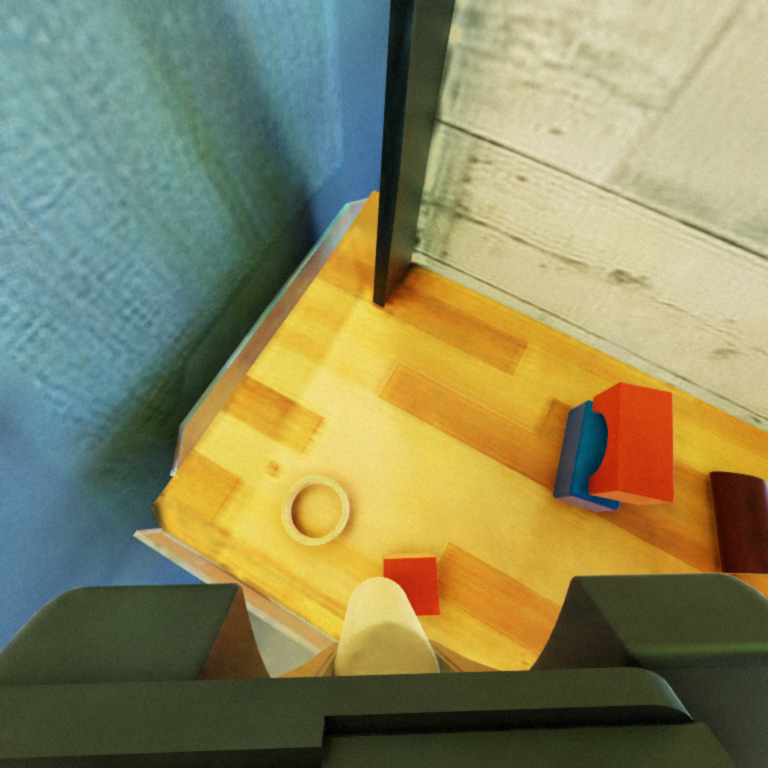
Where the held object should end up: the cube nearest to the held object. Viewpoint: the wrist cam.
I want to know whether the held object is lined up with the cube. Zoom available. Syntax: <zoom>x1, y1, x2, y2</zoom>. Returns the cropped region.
<zoom>260, 510, 490, 740</zoom>
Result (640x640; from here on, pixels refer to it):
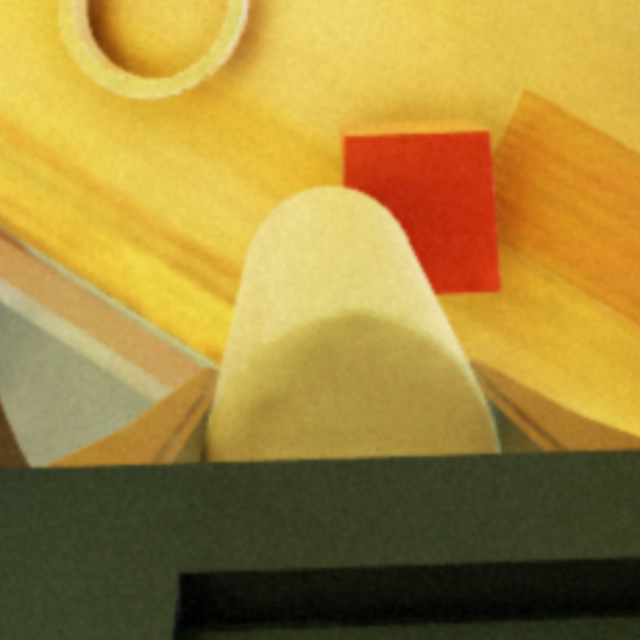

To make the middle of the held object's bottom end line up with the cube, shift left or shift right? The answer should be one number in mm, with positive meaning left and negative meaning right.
-17.7

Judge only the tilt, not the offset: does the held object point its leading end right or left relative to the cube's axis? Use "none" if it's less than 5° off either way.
none

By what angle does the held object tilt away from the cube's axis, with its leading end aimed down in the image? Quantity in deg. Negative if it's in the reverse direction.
-1

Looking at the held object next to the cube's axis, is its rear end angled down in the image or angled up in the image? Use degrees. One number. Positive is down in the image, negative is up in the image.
+1

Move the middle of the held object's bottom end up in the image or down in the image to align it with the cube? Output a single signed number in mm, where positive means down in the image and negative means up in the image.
-6.8

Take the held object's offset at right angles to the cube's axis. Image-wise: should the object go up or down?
Up

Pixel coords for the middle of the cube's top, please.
[421, 213]

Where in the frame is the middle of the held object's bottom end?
[329, 279]

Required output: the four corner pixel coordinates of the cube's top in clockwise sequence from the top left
[342, 135], [491, 130], [502, 293], [347, 300]

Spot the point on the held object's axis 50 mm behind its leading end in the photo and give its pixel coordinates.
[339, 364]

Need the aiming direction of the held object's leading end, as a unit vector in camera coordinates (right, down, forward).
[-0.04, 0.30, 0.95]

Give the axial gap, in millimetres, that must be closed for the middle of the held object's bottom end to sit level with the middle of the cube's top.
Can't tell exactly when looking along the axis: probably 18 to 44 mm. A side view would help.

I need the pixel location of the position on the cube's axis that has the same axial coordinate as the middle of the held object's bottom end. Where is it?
[434, 233]

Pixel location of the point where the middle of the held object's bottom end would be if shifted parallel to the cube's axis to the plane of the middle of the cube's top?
[327, 253]
